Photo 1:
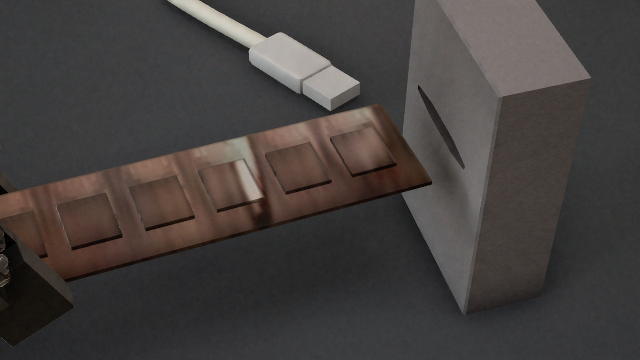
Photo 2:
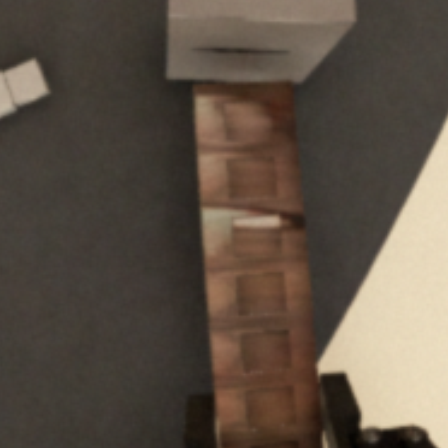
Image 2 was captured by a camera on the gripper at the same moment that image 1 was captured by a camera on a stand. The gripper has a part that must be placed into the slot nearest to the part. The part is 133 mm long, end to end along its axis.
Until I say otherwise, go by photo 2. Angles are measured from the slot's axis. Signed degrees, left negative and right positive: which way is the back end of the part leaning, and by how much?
+4°
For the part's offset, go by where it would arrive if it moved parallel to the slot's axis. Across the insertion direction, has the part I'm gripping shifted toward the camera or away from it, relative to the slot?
It has shifted away from the camera.
